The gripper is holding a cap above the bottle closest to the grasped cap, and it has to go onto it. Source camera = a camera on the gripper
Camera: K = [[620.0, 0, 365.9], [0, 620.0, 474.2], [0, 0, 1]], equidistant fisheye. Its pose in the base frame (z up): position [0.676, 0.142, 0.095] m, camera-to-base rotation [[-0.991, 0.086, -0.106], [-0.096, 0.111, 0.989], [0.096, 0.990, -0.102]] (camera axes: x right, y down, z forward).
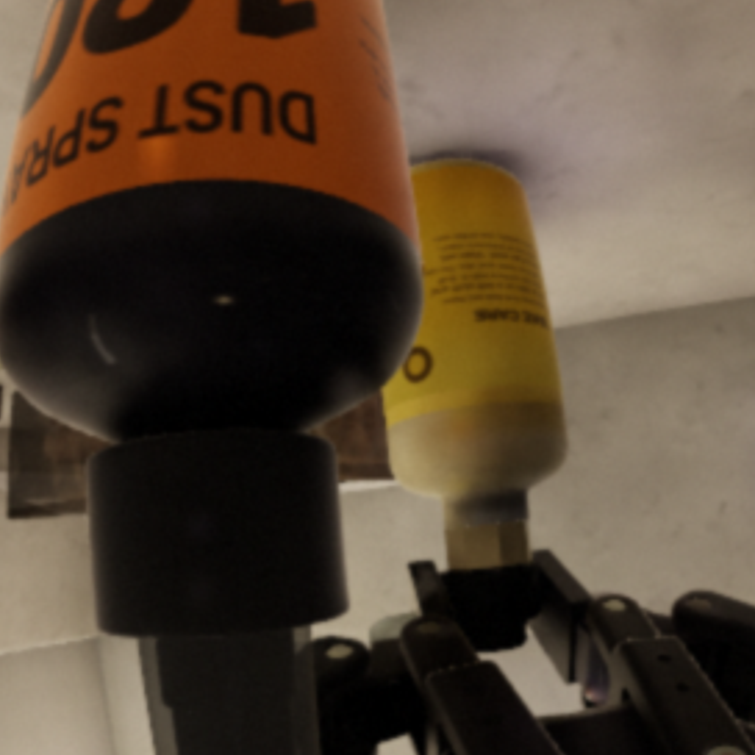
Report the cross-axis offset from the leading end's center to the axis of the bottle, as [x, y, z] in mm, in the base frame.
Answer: [-1.0, -2.6, 0.0]

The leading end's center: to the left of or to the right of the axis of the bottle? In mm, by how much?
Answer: left, 1.7 mm

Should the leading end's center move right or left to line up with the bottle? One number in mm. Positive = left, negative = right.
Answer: -1.7

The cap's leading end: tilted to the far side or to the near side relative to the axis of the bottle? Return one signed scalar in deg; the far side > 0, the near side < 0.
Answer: 0.7

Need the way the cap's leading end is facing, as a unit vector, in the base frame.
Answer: [-0.01, 0.01, -1.00]

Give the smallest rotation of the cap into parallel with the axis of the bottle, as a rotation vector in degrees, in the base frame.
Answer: [-1, 0, 0]

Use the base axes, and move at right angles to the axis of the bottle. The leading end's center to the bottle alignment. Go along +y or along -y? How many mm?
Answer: Hard to tell from this view: probably between 5.0 mm -y and 6.0 mm +y. A closer look or another angle would help.

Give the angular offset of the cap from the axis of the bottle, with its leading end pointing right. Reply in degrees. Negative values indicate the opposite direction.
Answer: 0.1

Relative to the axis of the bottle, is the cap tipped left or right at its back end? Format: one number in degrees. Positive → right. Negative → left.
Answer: -0.1
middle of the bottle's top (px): (490, 564)
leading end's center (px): (484, 568)
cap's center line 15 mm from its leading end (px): (489, 625)
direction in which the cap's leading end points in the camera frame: [-0.09, -0.99, 0.11]

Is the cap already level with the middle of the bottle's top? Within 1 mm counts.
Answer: yes
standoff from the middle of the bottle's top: 0.8 mm
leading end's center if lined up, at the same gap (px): (491, 567)
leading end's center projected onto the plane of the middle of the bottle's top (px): (484, 565)
